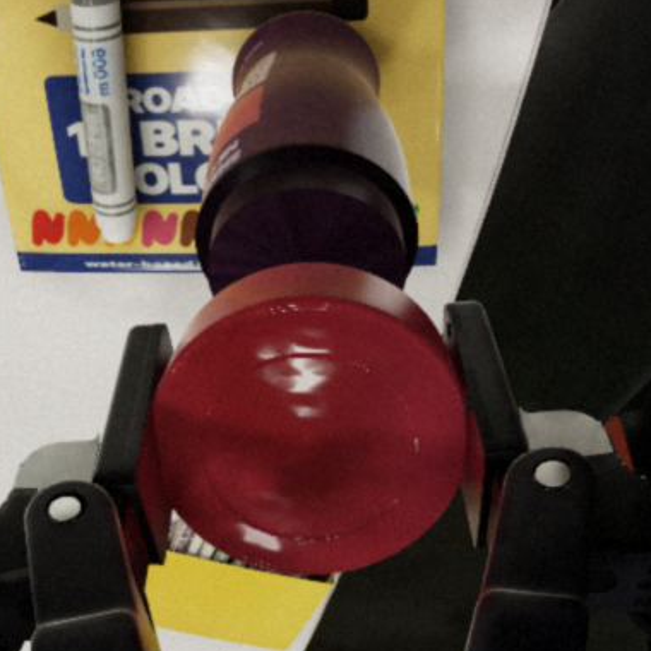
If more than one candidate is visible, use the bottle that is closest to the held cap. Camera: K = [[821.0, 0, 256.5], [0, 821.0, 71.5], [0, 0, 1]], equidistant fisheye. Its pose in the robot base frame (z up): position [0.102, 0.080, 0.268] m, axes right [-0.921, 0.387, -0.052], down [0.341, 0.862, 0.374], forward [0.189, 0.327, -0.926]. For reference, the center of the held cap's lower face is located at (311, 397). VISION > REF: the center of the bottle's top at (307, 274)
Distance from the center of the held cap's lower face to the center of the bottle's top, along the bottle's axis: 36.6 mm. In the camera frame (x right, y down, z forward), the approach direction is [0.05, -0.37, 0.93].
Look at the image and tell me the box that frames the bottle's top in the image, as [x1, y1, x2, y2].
[206, 187, 406, 349]
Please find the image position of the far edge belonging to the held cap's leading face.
(309, 516)
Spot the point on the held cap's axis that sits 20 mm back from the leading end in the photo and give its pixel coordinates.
(309, 450)
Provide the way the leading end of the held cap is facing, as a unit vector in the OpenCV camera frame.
[0.08, -0.02, 1.00]
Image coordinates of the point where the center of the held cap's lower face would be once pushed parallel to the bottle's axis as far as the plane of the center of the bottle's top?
(310, 275)
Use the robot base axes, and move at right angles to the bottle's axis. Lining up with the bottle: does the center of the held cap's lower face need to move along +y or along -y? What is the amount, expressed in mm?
-y, 1 mm
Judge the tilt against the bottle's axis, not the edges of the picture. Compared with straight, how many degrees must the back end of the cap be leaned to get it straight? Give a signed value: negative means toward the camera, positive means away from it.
+21°
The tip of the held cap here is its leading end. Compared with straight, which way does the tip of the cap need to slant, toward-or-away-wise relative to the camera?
Toward the camera
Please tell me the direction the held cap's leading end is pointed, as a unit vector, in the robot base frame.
[0.11, 0.34, -0.93]
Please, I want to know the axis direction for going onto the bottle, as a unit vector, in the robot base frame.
[0.00, 0.00, -1.00]
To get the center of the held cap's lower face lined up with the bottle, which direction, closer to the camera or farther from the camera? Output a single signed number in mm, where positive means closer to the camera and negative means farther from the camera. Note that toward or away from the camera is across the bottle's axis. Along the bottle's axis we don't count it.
0
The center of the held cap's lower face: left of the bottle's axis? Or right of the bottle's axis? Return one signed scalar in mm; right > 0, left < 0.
1
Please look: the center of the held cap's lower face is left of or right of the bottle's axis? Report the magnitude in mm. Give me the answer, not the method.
right, 1 mm
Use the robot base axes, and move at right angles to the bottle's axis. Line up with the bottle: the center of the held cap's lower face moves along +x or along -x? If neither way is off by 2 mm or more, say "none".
none
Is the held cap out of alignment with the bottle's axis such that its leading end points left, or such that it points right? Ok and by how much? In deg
right, 1 degree
